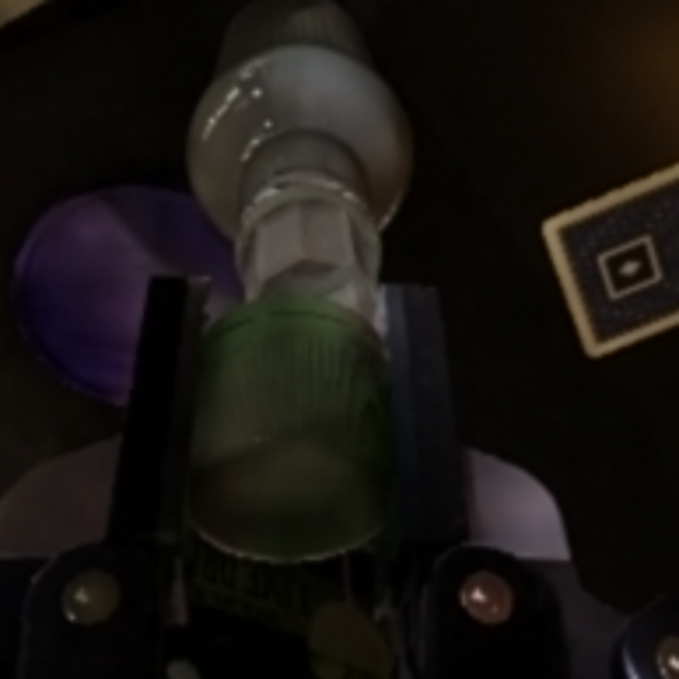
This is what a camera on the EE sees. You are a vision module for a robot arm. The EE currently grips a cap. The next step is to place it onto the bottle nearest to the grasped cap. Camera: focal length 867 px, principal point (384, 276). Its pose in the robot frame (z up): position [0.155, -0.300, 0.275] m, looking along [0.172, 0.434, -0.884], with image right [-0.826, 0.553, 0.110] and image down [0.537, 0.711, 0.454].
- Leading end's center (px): (292, 361)
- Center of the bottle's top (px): (313, 312)
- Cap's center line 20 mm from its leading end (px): (291, 487)
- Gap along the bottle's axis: 0.013 m
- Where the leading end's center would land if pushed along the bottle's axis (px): (291, 313)
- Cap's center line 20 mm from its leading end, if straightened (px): (295, 456)

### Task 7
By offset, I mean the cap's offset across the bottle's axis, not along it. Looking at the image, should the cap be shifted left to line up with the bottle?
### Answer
No

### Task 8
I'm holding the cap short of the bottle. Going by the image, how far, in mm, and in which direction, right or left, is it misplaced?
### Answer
3 mm, left

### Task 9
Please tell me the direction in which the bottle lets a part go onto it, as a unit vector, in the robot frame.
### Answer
[0.00, 0.00, -1.00]

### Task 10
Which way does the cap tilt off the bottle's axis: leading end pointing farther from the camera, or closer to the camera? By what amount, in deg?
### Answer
Closer, 15°

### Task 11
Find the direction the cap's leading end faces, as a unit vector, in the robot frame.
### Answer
[-0.17, -0.19, -0.97]
